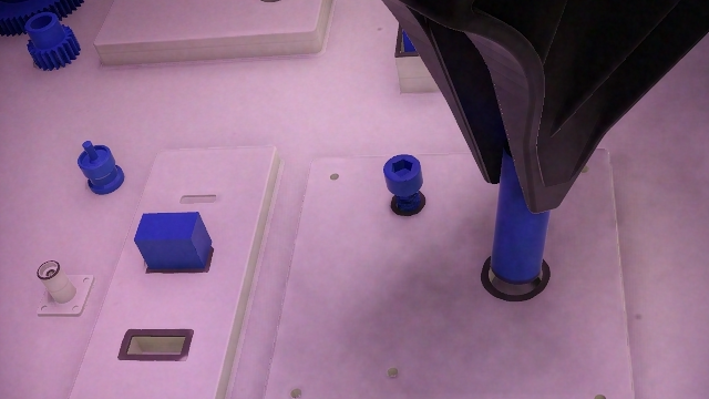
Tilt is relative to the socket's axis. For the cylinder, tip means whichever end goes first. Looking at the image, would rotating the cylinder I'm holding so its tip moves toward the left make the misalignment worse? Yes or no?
Yes

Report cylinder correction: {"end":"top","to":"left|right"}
{"end":"top","to":"left"}

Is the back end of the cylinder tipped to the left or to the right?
right

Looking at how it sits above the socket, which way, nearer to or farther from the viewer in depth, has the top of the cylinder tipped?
Away from the viewer

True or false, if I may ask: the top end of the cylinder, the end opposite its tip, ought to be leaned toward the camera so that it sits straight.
True

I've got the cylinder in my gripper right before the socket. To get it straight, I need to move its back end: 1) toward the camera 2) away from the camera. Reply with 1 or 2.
1
